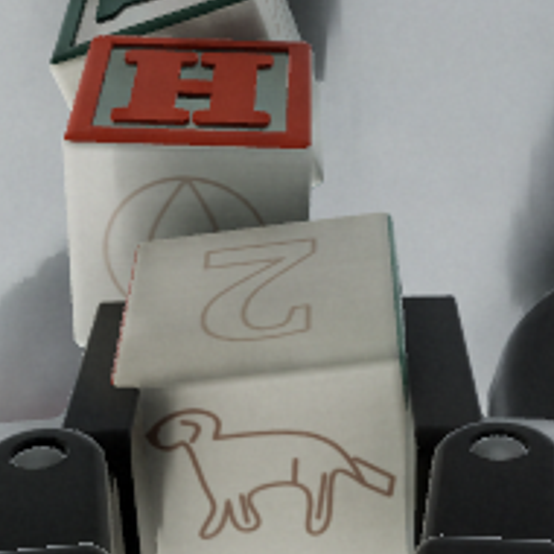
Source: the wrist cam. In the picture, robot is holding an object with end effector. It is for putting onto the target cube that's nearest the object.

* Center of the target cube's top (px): (187, 253)
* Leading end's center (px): (280, 325)
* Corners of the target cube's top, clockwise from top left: (59, 137), (313, 144), (303, 358), (73, 351)
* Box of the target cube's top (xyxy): [59, 137, 313, 358]
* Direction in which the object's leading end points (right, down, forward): [0.02, -0.54, 0.84]
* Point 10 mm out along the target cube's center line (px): (182, 297)
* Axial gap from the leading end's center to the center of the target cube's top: 3.8 mm
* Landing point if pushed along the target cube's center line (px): (281, 308)
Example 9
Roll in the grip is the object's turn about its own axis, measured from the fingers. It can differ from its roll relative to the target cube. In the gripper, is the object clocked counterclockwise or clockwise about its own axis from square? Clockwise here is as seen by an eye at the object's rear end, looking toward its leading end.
Counterclockwise
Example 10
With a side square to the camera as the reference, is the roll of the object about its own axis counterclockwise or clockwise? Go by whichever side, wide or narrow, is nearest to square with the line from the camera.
Counterclockwise
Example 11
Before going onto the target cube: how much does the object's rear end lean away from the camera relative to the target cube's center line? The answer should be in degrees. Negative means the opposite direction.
-1.5
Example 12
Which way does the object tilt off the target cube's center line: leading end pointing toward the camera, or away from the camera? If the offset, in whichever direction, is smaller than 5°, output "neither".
neither
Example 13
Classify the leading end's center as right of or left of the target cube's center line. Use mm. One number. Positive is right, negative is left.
12.1
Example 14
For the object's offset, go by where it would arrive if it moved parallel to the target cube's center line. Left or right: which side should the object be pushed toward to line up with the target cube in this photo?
left
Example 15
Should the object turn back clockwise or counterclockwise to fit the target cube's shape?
clockwise
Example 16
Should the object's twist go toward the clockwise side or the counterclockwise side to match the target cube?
clockwise
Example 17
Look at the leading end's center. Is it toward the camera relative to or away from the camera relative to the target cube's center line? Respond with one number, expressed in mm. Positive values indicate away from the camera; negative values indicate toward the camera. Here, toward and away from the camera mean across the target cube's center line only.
7.3
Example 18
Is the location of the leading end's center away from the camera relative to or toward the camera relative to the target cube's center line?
Away
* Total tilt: 1.5°
